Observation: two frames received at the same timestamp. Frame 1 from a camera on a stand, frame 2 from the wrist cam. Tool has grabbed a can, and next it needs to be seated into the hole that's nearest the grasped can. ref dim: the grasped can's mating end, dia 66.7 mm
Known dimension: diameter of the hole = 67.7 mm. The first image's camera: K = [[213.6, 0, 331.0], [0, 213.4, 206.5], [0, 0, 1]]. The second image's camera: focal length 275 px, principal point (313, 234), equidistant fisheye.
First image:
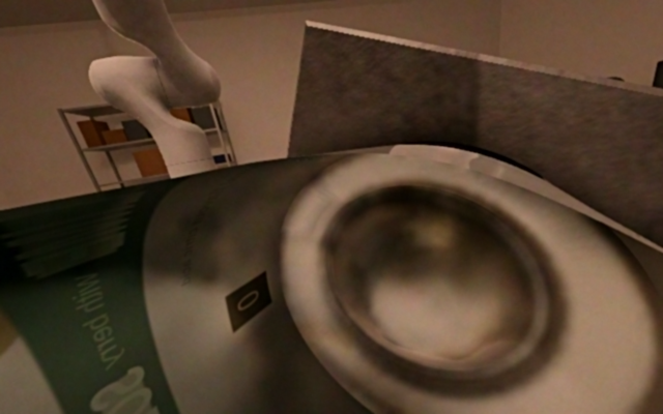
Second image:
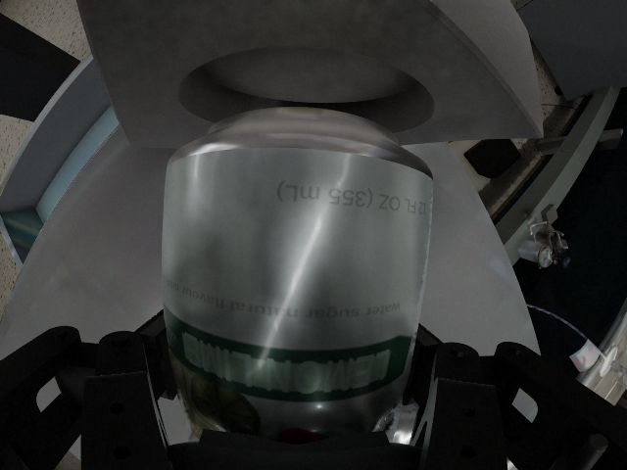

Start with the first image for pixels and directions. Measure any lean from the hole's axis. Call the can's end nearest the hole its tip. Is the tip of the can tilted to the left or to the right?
The tip is tilted to the right.
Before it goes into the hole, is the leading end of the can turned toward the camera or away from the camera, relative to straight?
away
